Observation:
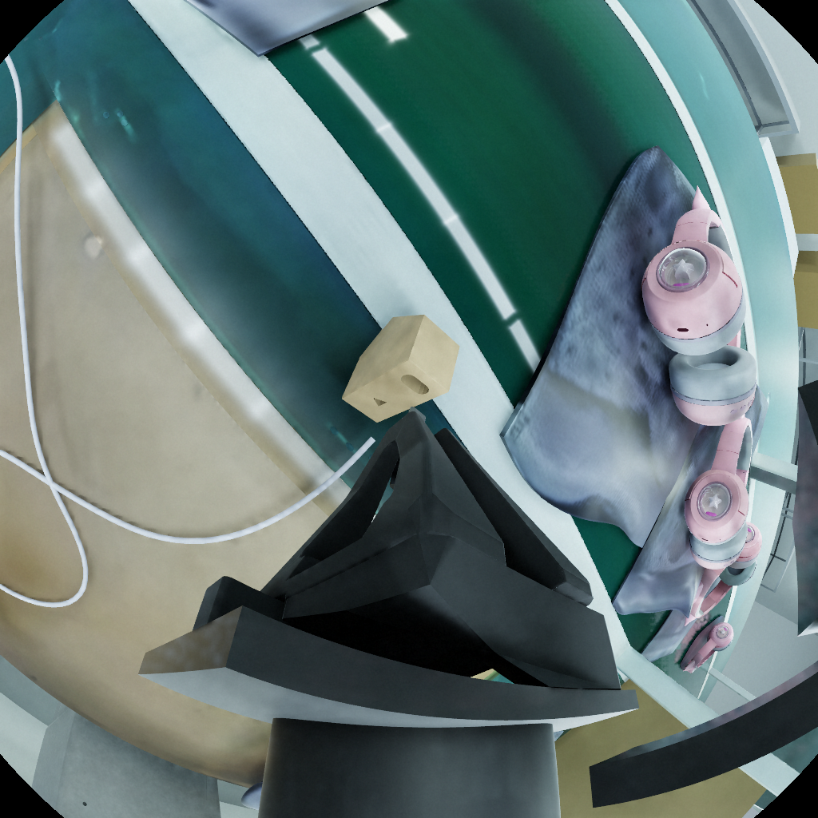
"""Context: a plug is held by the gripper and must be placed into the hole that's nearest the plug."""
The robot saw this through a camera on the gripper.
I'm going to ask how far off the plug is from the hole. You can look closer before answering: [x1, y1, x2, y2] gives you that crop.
[380, 350, 480, 450]
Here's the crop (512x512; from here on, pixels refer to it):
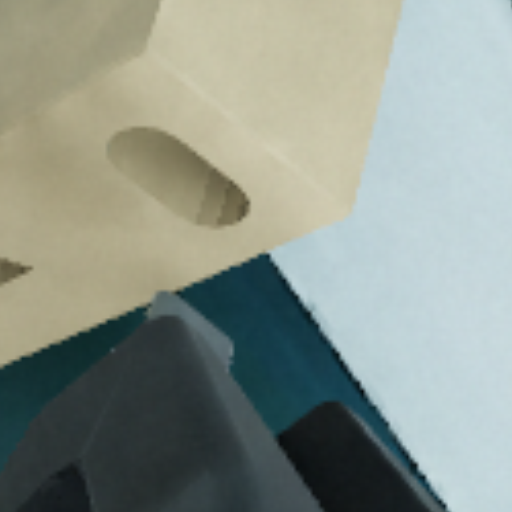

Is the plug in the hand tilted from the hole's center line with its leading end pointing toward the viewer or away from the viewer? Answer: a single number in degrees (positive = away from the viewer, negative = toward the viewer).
7

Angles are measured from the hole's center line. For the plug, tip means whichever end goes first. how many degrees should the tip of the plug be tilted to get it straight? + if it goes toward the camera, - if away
+7°

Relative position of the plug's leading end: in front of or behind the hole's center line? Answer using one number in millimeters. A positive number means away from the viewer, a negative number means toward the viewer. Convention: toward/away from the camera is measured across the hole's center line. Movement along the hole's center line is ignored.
3.7

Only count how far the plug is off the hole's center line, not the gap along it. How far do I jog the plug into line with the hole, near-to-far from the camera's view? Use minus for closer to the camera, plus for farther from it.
-3.7 mm

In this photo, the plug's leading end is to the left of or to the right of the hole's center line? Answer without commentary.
Right

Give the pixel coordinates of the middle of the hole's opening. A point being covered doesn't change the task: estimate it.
[178, 178]

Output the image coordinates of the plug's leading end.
[193, 322]

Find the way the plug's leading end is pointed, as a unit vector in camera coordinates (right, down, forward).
[0.24, -0.73, 0.64]

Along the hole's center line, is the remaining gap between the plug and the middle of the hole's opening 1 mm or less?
No

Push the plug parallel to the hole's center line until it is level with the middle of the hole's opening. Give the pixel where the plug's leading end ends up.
[223, 221]

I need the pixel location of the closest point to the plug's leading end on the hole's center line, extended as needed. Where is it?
[145, 280]

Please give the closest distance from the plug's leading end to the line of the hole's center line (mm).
5.8
